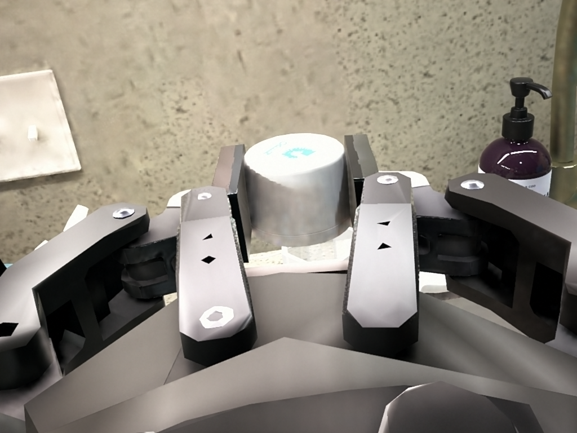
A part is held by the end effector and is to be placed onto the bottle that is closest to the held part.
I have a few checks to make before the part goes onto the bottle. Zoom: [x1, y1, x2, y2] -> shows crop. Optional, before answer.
[200, 120, 400, 320]
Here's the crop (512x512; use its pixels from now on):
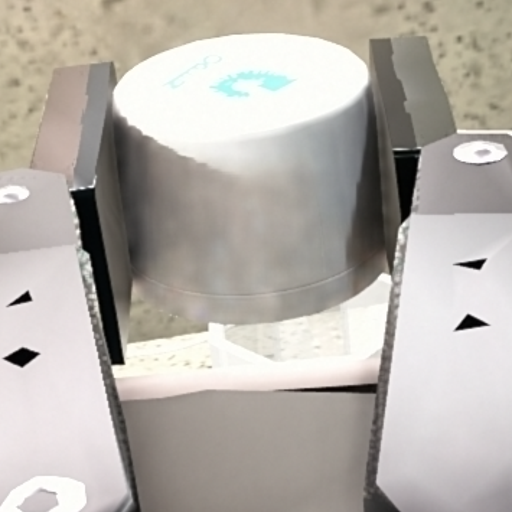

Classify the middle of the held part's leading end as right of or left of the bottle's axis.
Left

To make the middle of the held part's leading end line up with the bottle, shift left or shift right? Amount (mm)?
5.7 mm right

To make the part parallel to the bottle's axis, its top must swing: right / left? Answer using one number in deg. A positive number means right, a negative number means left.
0

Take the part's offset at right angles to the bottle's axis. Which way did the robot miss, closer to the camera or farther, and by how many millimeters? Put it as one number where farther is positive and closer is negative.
-2.0 mm

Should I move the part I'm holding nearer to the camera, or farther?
I should move it farther.

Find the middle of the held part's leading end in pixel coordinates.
x=257, y=255

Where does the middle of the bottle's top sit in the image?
x=309, y=311

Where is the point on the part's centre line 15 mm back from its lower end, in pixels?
x=246, y=144

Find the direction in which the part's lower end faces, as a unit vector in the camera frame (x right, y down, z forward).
[0.10, 0.87, 0.48]

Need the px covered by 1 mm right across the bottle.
8.0

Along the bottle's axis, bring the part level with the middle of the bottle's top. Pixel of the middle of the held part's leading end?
x=264, y=324

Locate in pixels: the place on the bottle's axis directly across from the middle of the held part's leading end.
x=303, y=243

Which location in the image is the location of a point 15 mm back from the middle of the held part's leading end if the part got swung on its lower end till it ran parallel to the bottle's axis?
x=245, y=143

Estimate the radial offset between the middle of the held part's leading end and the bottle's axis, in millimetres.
6.1
